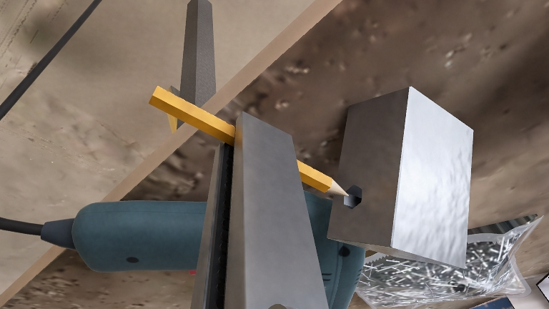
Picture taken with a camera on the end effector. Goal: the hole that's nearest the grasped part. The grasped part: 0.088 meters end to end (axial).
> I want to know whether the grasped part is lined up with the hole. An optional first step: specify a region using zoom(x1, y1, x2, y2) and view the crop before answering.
zoom(280, 140, 380, 240)
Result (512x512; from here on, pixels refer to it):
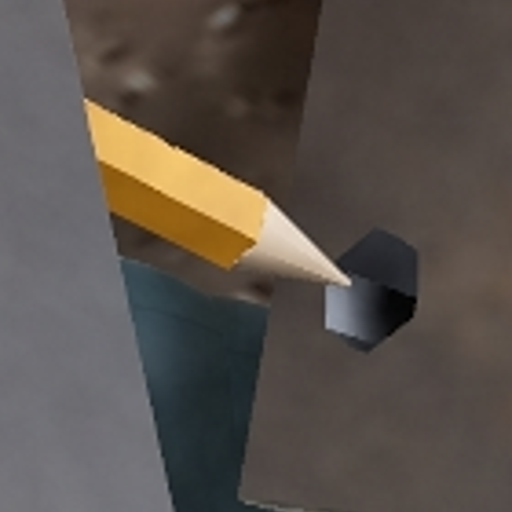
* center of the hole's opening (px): (371, 289)
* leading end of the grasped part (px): (348, 284)
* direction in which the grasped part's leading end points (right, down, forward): [0.83, 0.43, 0.35]
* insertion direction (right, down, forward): [0.81, 0.32, 0.50]
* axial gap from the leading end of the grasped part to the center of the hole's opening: 4.2 mm
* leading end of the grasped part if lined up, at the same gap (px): (336, 276)
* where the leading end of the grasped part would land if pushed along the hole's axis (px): (382, 297)
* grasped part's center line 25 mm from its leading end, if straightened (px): (122, 199)

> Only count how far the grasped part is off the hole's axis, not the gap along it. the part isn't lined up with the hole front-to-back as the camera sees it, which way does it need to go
back, away from the camera

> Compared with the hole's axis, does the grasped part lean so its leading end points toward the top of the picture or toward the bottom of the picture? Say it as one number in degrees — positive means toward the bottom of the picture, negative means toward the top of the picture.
6

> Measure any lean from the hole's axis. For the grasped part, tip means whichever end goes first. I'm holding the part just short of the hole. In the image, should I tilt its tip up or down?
Up

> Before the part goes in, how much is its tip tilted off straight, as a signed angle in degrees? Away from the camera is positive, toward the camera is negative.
-9°

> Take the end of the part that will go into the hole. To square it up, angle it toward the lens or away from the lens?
Away from the lens
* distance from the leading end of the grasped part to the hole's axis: 1.6 mm
